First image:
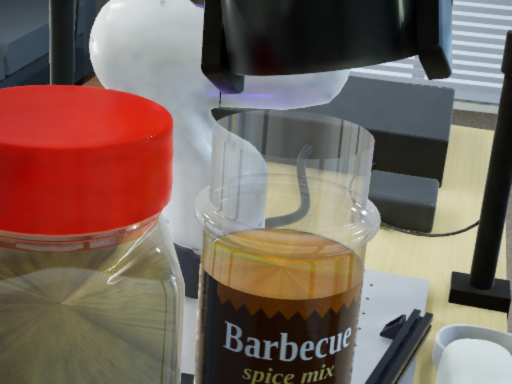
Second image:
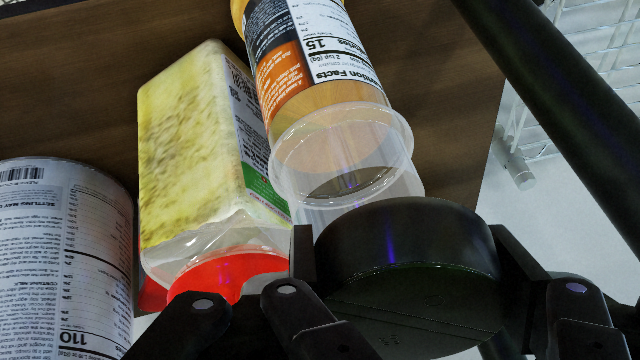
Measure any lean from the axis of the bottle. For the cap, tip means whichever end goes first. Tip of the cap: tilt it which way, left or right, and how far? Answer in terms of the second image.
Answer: 11.0° to the left
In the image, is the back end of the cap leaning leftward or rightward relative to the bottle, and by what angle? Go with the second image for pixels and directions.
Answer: Leftward, 11.0°
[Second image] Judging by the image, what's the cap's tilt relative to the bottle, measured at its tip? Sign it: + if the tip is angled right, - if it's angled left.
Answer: 11.0°
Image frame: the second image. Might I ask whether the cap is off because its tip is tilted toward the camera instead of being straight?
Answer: No
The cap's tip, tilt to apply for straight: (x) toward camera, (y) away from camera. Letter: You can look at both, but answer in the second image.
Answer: x
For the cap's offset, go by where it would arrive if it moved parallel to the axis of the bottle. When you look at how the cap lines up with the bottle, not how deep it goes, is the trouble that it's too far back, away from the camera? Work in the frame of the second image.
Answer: No
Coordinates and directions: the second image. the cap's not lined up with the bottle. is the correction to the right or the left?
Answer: to the left
